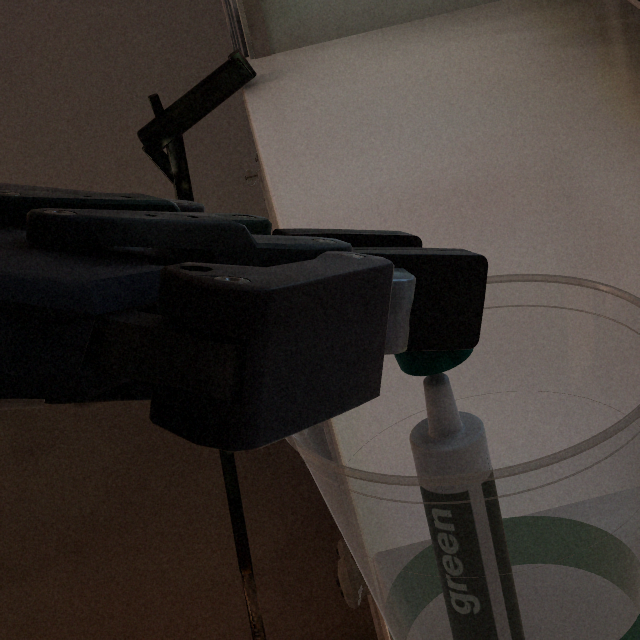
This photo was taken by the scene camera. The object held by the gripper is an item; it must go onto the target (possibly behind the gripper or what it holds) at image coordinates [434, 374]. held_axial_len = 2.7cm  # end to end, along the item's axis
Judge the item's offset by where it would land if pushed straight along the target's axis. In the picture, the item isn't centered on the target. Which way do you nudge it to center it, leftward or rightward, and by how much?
Leftward, 1.4 mm
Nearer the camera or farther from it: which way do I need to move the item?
Nearer the camera.
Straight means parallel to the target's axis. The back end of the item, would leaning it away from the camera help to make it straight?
Yes
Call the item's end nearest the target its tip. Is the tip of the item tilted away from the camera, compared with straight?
Yes
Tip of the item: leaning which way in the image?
Right
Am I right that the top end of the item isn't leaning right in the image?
Yes
